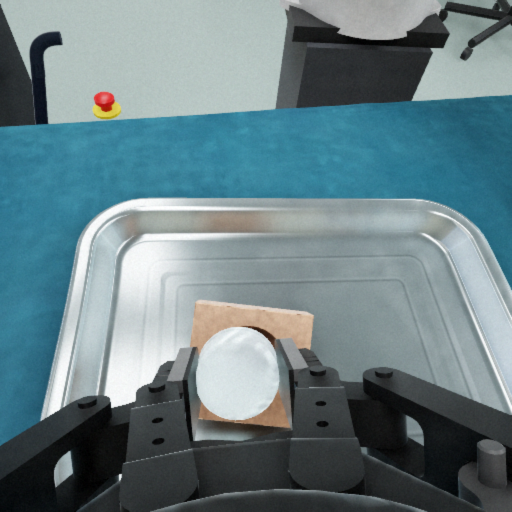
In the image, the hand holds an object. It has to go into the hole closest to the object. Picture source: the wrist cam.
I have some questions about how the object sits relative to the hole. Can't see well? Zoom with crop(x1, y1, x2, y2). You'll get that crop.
crop(140, 300, 310, 470)
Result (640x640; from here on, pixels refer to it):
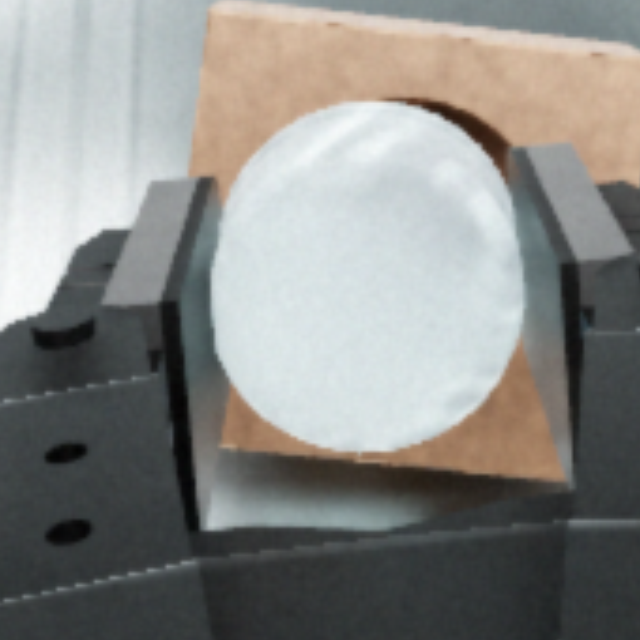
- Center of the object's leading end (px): (368,243)
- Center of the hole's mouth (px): (401,245)
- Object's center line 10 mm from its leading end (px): (371,279)
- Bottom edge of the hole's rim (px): (401,395)
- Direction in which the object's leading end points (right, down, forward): [-0.07, -0.10, 0.99]
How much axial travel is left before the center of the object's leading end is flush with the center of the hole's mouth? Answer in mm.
Unclear when looking along the axis: probably 10 to 31 mm. A side view would settle it.
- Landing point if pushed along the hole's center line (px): (368,199)
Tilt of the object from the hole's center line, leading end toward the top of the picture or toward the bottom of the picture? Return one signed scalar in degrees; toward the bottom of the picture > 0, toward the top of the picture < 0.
-8
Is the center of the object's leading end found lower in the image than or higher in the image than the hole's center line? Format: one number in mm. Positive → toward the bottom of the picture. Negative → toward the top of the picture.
-5.7
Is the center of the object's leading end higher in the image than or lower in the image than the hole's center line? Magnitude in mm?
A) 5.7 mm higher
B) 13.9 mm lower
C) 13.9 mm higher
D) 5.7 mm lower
A
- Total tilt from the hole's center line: 8°
